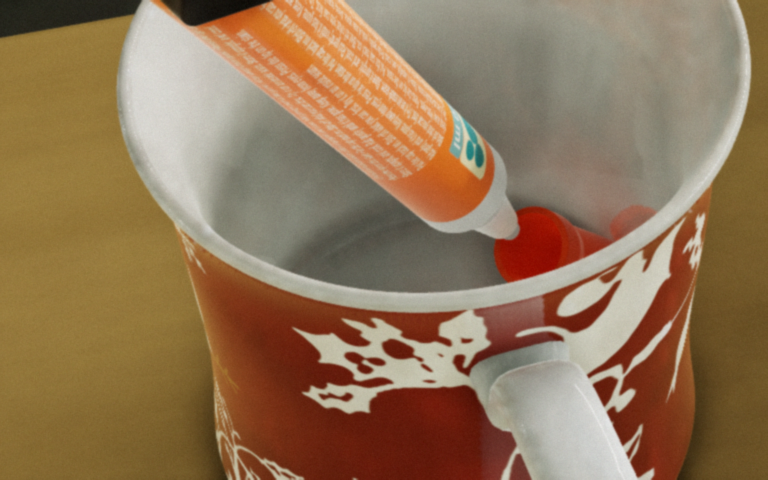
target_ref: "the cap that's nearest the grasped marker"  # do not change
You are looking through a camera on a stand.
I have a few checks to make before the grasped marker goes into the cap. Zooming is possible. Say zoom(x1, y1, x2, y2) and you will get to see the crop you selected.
zoom(390, 150, 610, 370)
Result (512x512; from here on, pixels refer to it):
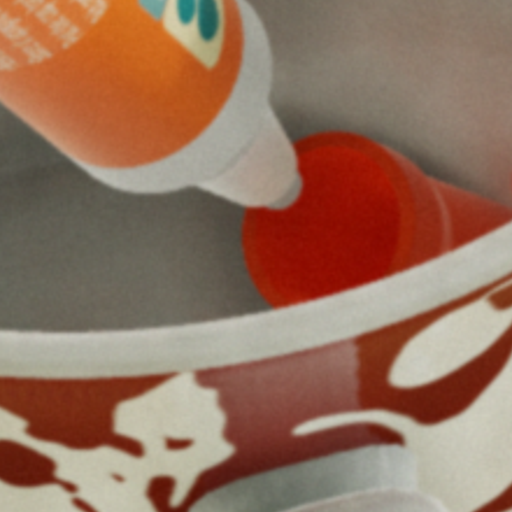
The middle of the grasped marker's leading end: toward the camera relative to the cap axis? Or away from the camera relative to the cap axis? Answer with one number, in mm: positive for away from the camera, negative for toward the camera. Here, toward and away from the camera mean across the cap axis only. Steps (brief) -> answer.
Leading end at (283, 190), cap at (326, 228)
Gap along the axis ≈ 4.2 mm
Pushed straight in, it lands at (309, 197)
Its miss has a component of 25.0 px away from the camera
Scale that way ≈ 11.14 px/mm
Offset = 25.0 / 11.14 = 2.2 mm
Final answer: 2.2
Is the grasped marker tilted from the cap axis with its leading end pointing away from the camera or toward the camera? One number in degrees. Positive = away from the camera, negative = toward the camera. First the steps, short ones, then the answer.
Leading end at (283, 190)
30 mm back along its center line: (134, 58)
If it were straight, that would be at (70, 128)
The difference has a component of 36.9 px toward the camera
At about 11.82 px/mm, that's 36.9 / 11.82 = 3.1 mm
Its rear end leans asin(3.1 / 30) = 6° that way, so its leading end points away from the camera
Final answer: 6
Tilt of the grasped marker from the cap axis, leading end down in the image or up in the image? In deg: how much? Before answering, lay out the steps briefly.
Leading end at (283, 190)
30 mm back along its center line: (134, 58)
If it were straight, that would be at (70, 128)
The difference has a component of 84.9 px up in the image
At about 14.32 px/mm, that's 84.9 / 14.32 = 5.9 mm
Its rear end leans asin(5.9 / 30) = 11° that way, so its leading end points down in the image
Final answer: 11° down
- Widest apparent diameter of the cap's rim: 164 px
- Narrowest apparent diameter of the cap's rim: 142 px
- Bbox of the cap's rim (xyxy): [255, 147, 399, 309]
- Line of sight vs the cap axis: 30°
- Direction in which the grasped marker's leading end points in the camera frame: [0.42, 0.30, 0.86]
